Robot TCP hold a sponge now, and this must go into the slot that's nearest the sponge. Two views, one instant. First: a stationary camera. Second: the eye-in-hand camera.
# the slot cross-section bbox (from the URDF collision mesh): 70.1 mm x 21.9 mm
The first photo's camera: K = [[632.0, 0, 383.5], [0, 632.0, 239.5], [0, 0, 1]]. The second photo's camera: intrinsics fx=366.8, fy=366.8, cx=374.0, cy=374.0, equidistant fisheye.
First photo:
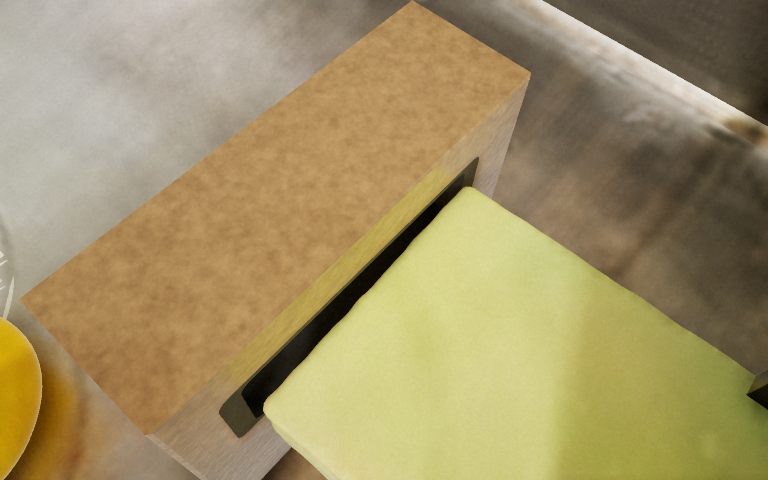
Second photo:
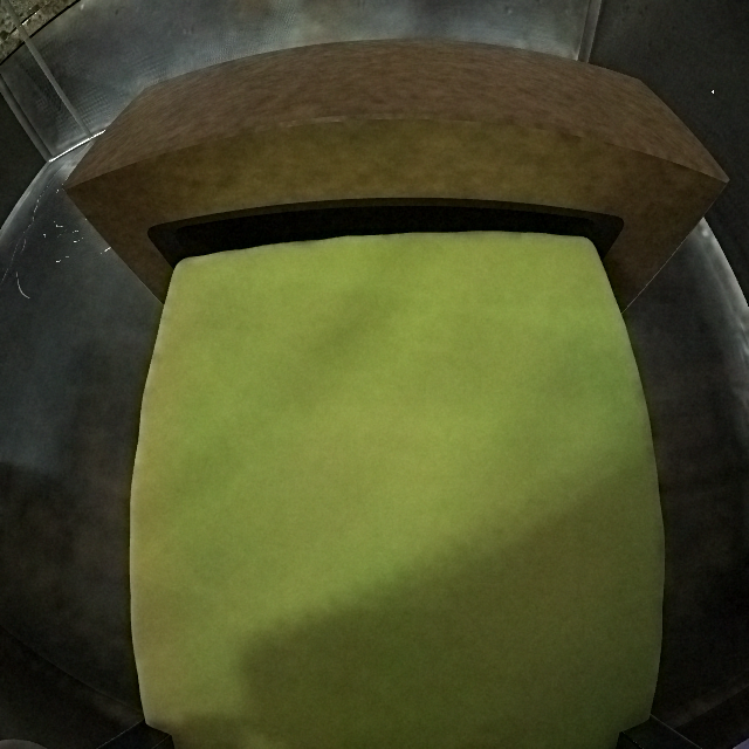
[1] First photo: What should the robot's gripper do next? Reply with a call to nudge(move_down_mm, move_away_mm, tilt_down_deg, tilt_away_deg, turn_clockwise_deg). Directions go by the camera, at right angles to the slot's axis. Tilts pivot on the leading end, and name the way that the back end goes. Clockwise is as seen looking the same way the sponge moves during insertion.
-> nudge(-0.5, -1.5, 2, -1, 1)
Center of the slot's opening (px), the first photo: [364, 291]
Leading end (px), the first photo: [370, 299]
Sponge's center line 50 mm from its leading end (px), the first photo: [558, 445]
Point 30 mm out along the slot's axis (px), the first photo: [469, 378]
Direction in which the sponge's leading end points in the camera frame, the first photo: [-0.77, -0.57, 0.29]
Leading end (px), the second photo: [383, 268]
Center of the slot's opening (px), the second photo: [383, 254]
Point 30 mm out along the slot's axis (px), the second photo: [381, 431]
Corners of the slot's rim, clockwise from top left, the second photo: [169, 229], [599, 220], [555, 295], [218, 298]
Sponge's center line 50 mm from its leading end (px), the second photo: [393, 594]
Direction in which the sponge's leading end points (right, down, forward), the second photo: [-0.02, -0.93, 0.37]
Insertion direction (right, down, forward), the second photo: [0.02, -0.93, 0.38]
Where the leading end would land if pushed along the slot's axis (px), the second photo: [383, 260]
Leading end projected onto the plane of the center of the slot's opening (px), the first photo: [364, 294]
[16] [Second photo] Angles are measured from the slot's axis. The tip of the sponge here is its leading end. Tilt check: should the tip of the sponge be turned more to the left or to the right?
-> right
